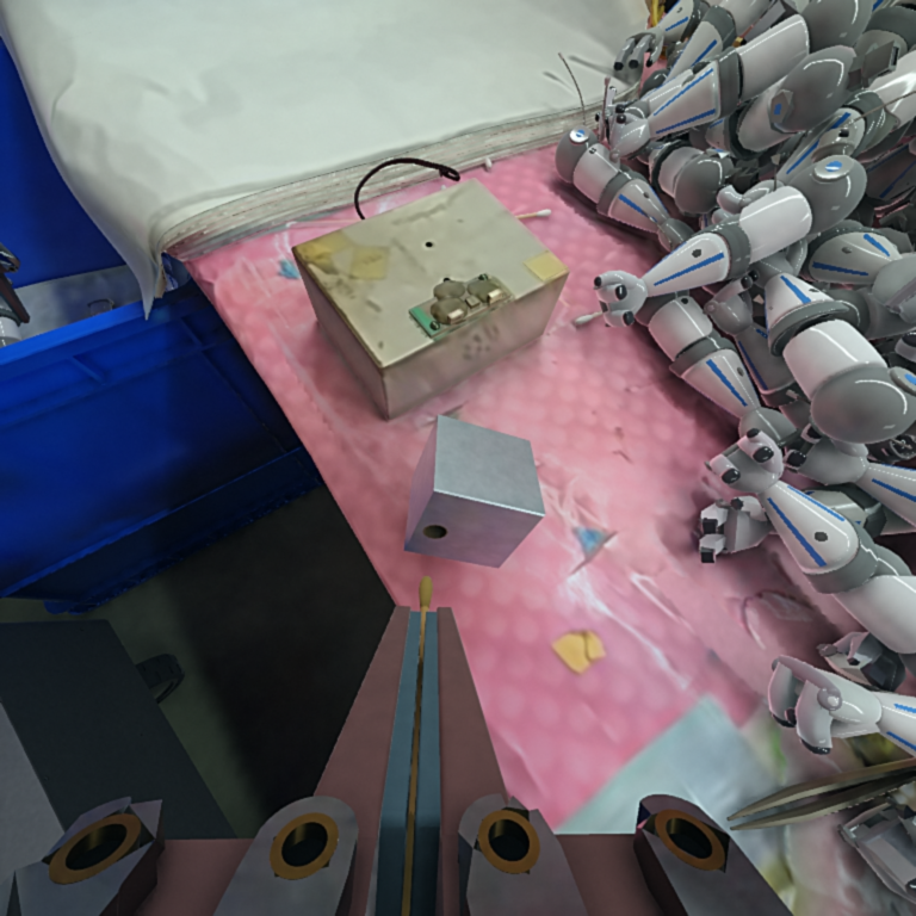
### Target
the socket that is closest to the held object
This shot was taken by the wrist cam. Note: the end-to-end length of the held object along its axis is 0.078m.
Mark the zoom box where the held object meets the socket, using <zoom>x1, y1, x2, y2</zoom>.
<zoom>310, 500, 520, 710</zoom>
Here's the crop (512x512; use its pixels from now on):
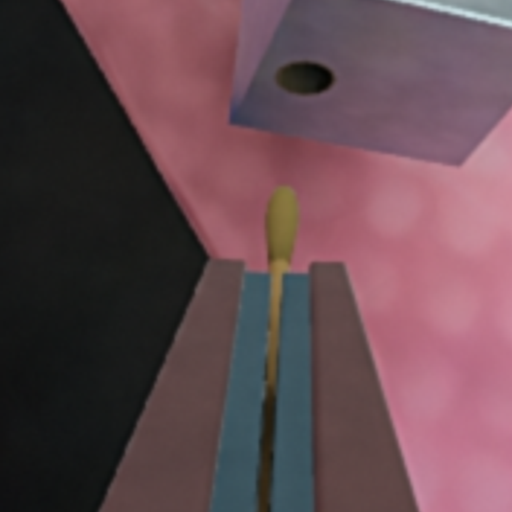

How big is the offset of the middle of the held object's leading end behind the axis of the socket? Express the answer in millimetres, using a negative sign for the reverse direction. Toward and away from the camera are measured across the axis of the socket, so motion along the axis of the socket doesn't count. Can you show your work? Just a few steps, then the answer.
Leading end at (284, 189), socket at (305, 78)
Gap along the axis ≈ 15.7 mm
Pushed straight in, it lands at (289, 98)
Its miss has a component of 20.4 px away from the viewer
Scale that way ≈ 3.6 px/mm
Offset = 20.4 / 3.6 = 5.7 mm
So: 5.7

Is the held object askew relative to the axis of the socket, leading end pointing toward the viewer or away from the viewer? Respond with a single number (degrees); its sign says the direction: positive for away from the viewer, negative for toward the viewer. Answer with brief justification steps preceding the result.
If it were straight, the held object would be seen about 62° from end-on
It's seen about 47° from end-on
Its rear end leans 62 - 47 = 15° toward the viewer, so its leading end points away from the viewer
So: 15

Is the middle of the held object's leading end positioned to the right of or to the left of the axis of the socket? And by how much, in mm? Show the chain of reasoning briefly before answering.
Leading end at (284, 189), socket at (305, 78)
Gap along the axis ≈ 15.7 mm
Pushed straight in, it lands at (289, 98)
Its miss has a component of 14.8 px to the left
Scale that way ≈ 6.37 px/mm
Offset = 14.8 / 6.37 = 2.3 mm
So: 2.3 mm left
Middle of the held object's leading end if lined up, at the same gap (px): (301, 170)
